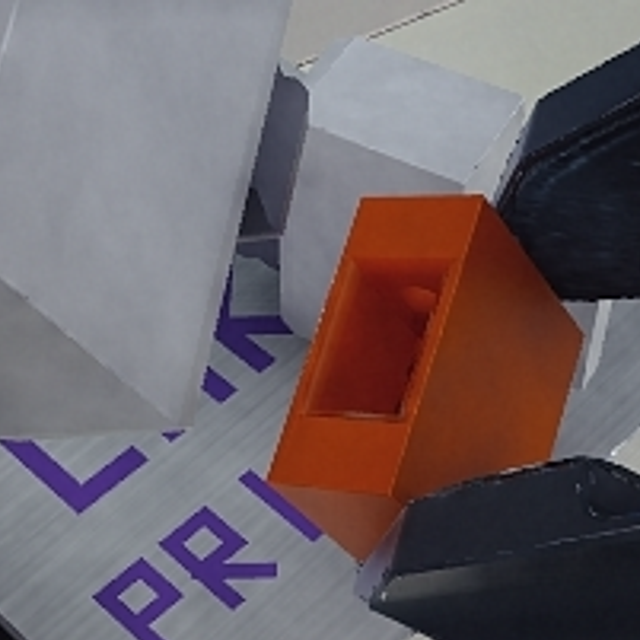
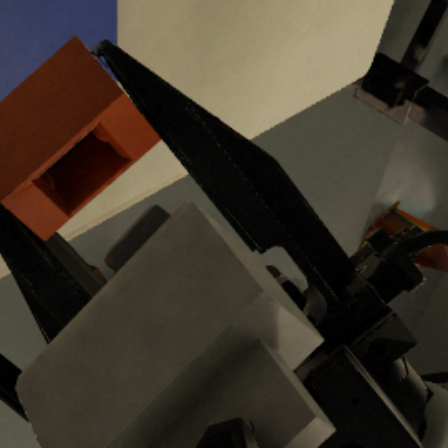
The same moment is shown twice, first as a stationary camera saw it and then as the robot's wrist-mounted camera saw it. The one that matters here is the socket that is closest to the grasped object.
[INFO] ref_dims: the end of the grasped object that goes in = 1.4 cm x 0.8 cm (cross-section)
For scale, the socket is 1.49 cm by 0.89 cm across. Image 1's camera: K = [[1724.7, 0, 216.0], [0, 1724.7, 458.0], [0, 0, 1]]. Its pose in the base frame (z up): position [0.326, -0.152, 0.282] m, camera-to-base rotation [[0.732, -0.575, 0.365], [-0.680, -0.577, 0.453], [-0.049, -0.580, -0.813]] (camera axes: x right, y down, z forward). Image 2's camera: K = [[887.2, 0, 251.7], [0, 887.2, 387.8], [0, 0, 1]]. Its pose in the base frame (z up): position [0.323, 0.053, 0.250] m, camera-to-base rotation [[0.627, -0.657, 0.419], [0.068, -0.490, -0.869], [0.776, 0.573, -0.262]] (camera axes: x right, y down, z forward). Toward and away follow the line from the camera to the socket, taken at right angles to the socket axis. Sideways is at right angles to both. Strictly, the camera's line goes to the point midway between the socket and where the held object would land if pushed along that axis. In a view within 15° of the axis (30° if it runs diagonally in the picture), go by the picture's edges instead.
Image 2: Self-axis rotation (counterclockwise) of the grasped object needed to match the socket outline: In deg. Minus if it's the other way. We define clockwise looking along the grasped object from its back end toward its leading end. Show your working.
Across its leading end, its midline runs from [115, 258] to [161, 209]
Matched to the socket, that would run from [112, 256] to [164, 211]
So it's rolled about 7° counterclockwise
=> -7
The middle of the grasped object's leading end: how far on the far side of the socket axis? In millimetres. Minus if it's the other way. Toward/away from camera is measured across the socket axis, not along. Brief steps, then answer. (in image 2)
Image 2: leading end at [138, 234], socket at [83, 169]
Image 1: leading end at [271, 185], socket at [376, 336]
Let g be the gap along the axis, d the offset away from image 2's camera, and s the offset to the right in image 2
s ≈ 2.0 mm
In image 2 it looks 14.6 mm out along the axis: 0.55 g + 0.83 d - 0.01 s = 14.6
In image 1 it looks 15.4 mm out along the axis: 0.66 g - 0.67 d + 0.34 s = 15.4
Solving: g = 24.0 mm, d = 1.7 mm
=> 1.7
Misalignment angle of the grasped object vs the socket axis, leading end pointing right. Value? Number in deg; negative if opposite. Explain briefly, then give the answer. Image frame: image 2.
Leading end at [138, 234]
50 mm back along its center line: [262, 415]
If it were straight, that would be at [259, 415]
The difference has a component of 2.8 px right
At about 6.83 px/mm, that's 2.8 / 6.83 = 0.4 mm
Its back end leans asin(0.4 / 50) = 0° that way
=> 0
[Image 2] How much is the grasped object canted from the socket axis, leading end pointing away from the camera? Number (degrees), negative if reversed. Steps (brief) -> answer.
Leading end at [138, 234]
50 mm back along its center line: [262, 415]
If it were straight, that would be at [259, 415]
The difference has a component of 0.8 px away from the camera
At about 4.15 px/mm, that's 0.8 / 4.15 = 0.2 mm
Its back end leans asin(0.2 / 50) = 0° that way
=> 0
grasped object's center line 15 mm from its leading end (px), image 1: [176, 81]
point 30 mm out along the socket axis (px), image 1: [210, 165]
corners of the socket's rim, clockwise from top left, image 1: [355, 263], [445, 263], [399, 415], [307, 409]
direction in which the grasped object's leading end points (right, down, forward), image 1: [0.52, 0.43, 0.74]
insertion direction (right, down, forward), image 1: [0.52, 0.42, 0.74]
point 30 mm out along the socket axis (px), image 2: [136, 252]
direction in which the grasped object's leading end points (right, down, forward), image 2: [-0.44, -0.64, 0.63]
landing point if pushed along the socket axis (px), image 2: [95, 169]
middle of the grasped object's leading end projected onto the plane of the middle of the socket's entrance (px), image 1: [398, 321]
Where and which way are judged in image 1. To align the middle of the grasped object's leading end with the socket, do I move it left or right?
left
